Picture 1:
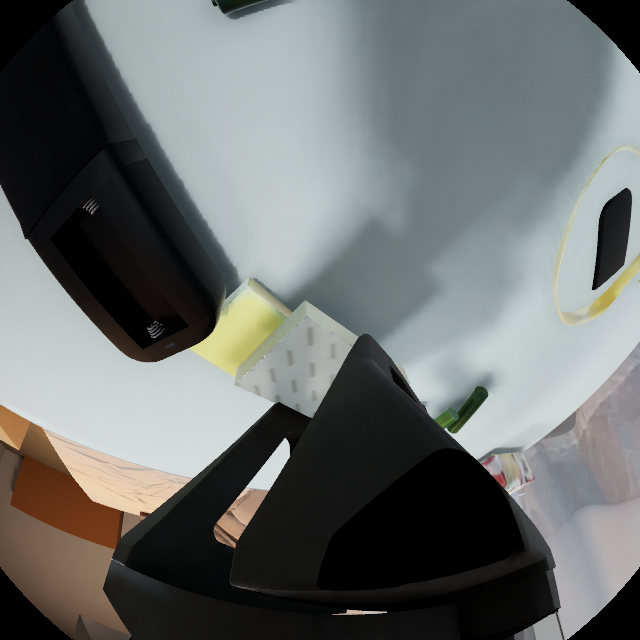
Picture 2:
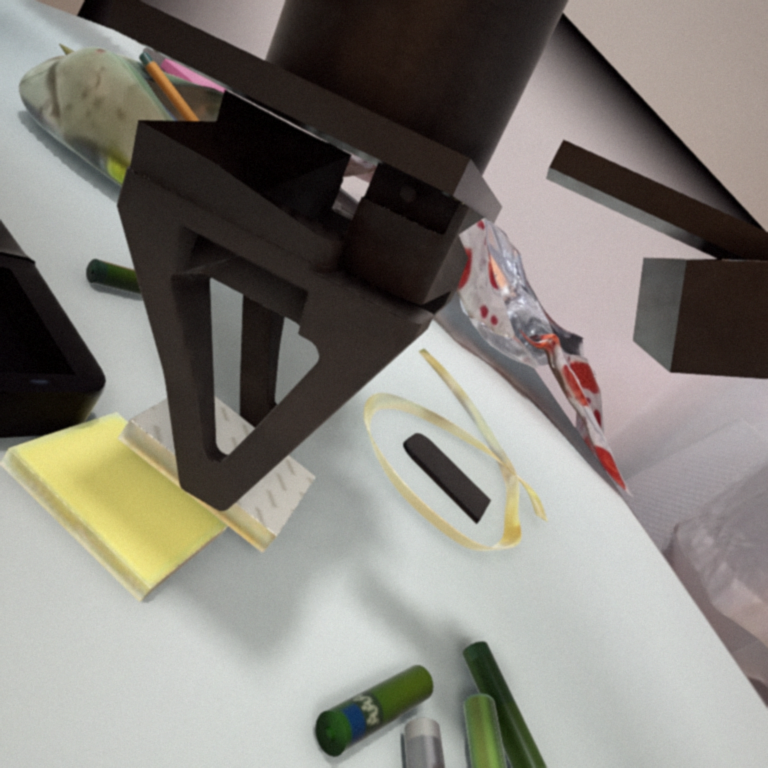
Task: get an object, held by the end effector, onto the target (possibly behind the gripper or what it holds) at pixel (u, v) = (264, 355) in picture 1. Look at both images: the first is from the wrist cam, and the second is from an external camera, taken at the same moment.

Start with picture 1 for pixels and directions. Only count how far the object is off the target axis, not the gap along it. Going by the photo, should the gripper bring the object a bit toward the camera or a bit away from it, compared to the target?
A bit away from the camera, 2.5 mm.

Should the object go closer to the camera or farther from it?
Farther

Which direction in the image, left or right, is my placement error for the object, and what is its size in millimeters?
Right, 21.5 mm

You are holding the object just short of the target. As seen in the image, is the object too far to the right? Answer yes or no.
Yes

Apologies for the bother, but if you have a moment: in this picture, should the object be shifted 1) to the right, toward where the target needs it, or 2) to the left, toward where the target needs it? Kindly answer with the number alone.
2

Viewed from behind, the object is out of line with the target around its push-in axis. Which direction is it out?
Counterclockwise

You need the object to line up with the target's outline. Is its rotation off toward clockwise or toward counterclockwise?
It's off toward counterclockwise.
